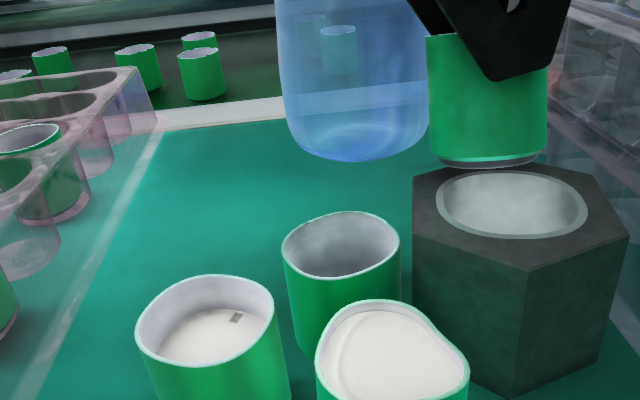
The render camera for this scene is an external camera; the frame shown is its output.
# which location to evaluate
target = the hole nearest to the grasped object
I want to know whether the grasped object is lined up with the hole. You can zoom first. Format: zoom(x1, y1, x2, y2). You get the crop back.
zoom(320, 0, 620, 300)
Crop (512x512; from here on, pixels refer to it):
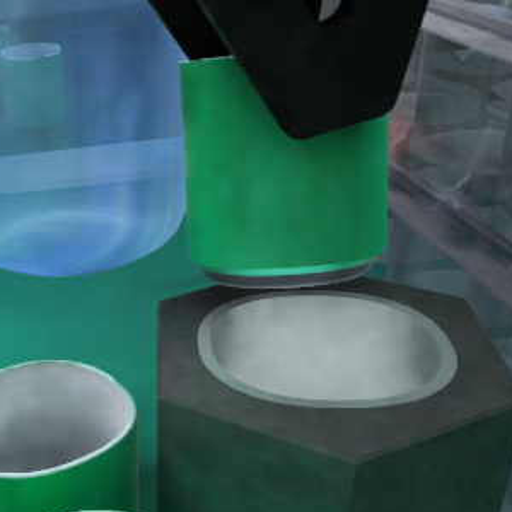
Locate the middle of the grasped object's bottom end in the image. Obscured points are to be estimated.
(283, 274)
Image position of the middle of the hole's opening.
(321, 342)
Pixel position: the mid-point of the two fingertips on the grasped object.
(298, 109)
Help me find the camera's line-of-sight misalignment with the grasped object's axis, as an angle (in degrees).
76 degrees
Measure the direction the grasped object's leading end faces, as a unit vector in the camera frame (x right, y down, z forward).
[0.11, 0.95, 0.29]
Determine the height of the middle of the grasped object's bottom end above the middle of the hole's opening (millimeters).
2.9 mm
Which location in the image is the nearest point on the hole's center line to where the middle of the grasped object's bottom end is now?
(322, 326)
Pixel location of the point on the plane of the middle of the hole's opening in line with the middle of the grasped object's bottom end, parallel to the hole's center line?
(282, 290)
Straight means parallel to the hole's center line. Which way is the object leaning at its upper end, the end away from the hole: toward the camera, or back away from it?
Back away from it
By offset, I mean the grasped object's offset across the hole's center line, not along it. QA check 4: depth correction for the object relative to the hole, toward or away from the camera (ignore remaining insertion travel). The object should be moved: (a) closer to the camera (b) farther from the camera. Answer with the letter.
a
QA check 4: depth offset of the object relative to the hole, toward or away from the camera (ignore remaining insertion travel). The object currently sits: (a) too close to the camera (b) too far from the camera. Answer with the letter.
b
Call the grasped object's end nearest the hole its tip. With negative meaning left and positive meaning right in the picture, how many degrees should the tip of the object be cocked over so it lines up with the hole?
-5°
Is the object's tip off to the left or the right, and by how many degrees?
The right, 5°
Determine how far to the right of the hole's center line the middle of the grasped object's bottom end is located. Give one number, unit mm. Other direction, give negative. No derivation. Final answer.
-6.5
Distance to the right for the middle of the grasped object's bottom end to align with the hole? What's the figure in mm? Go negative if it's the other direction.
6.5
